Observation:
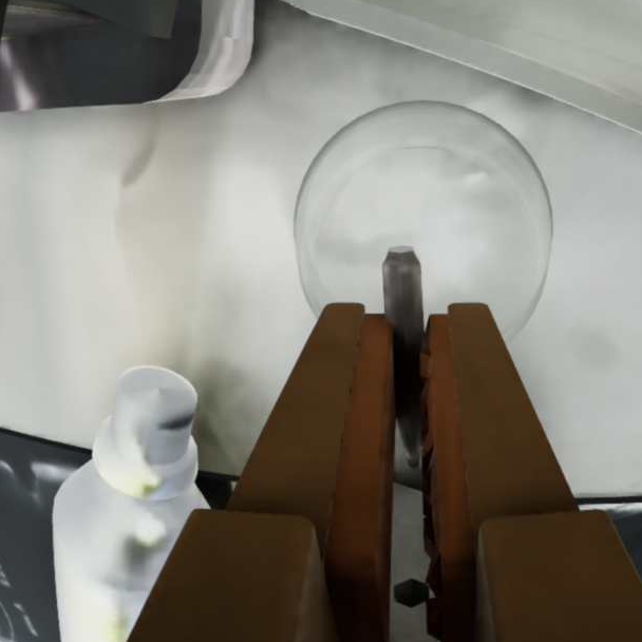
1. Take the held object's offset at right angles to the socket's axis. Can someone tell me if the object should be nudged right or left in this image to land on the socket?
It should be nudged left.

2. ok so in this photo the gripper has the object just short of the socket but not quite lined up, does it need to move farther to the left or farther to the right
farther to the left

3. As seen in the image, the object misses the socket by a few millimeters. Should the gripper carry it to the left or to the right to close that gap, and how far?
To the left, 2 mm
